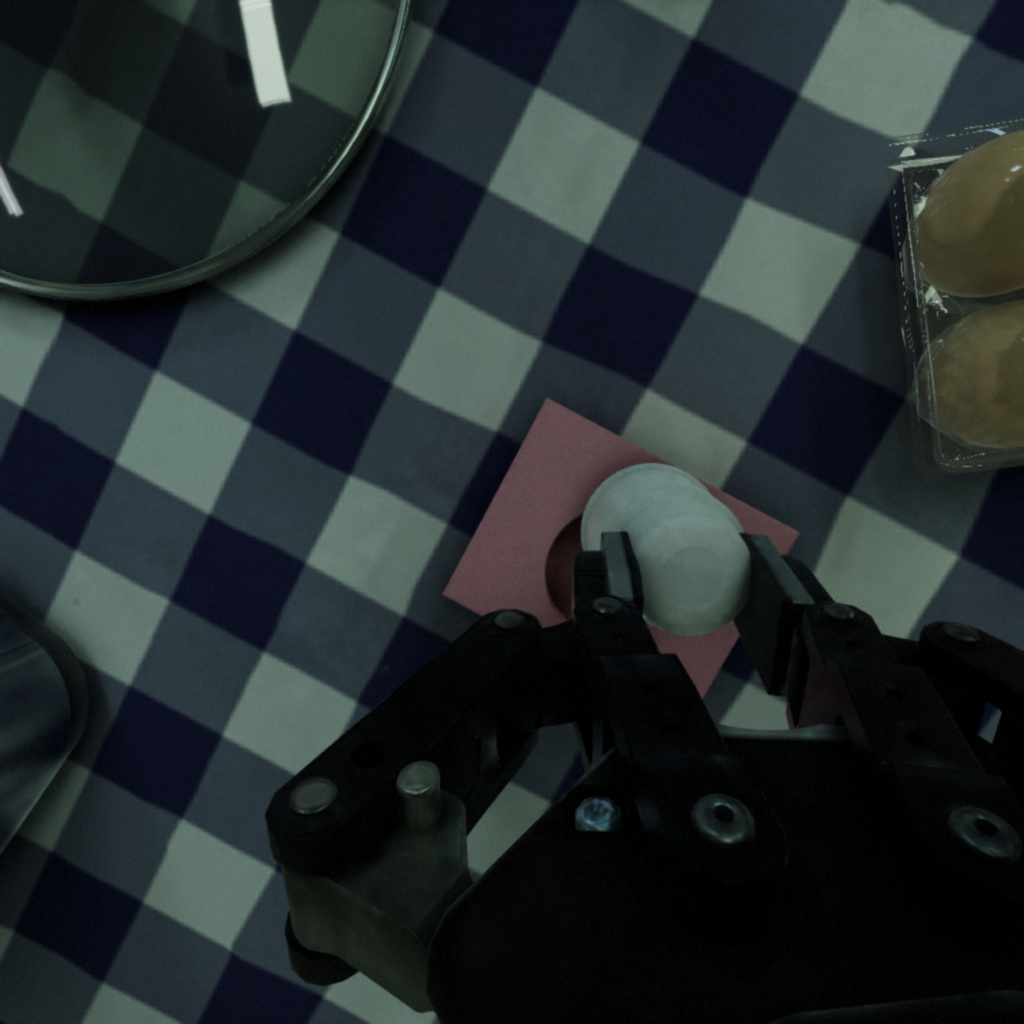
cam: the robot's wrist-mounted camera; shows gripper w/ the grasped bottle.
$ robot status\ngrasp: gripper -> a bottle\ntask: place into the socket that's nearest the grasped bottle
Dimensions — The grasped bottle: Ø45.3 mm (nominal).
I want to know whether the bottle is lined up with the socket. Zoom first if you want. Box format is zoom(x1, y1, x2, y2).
zoom(440, 400, 790, 750)
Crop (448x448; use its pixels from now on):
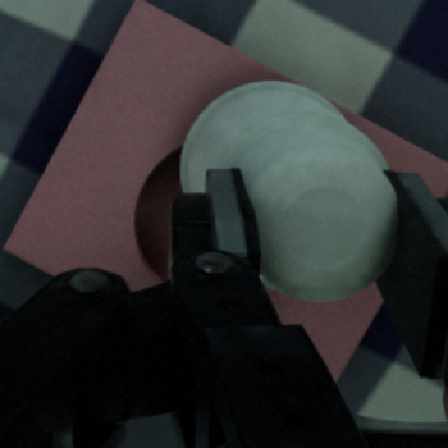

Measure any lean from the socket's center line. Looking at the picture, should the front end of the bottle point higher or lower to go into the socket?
lower

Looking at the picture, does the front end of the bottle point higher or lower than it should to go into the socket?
higher

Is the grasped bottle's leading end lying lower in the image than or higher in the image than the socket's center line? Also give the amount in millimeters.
15 mm higher

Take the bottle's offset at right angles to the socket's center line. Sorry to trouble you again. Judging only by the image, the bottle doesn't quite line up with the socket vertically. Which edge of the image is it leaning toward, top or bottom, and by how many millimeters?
Top, 15 mm

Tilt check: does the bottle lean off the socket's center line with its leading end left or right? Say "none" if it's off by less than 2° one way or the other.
none

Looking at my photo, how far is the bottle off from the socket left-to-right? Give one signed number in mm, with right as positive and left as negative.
+11 mm
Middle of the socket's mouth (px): (223, 225)
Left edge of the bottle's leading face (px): (179, 168)
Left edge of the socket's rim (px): (133, 224)
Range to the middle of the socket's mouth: 23.0 cm
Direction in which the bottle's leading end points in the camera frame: [0.07, -0.12, 0.99]
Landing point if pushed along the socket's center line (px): (266, 167)
